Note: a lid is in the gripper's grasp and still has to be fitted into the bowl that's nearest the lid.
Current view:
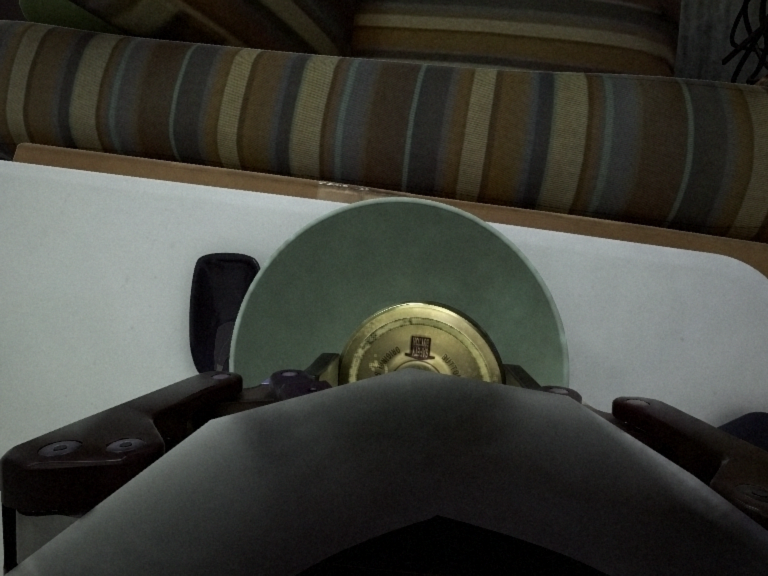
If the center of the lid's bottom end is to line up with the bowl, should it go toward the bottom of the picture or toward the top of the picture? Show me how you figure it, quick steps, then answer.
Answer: Leading end at (420, 381), bowl at (390, 360)
Gap along the axis ≈ 8.9 mm
Pushed straight in, it lands at (420, 379)
Its miss has a component of 18.6 px toward the bottom of the picture
Scale that way ≈ 2.36 px/mm
Offset = 18.6 / 2.36 = 7.9 mm
Final answer: Up
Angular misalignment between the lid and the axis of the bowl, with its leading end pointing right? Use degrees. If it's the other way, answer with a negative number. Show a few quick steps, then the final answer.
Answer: Leading end at (420, 381)
10 mm back along its center line: (417, 388)
If it were straight, that would be at (419, 384)
The difference has a component of 2.2 px left
At about 2.62 px/mm, that's 2.2 / 2.62 = 0.8 mm
Its tail end leans asin(0.8 / 10) = 5° that way, so its leading end points right
Final answer: 5
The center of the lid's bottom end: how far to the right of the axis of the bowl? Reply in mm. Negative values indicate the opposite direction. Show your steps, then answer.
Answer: Leading end at (420, 381), bowl at (390, 360)
Gap along the axis ≈ 8.9 mm
Pushed straight in, it lands at (420, 379)
Its miss has a component of 29.8 px right
Scale that way ≈ 2.32 px/mm
Offset = 29.8 / 2.32 = 12.8 mm
Final answer: 12.8
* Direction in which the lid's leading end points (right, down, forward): [0.20, -0.05, 0.98]
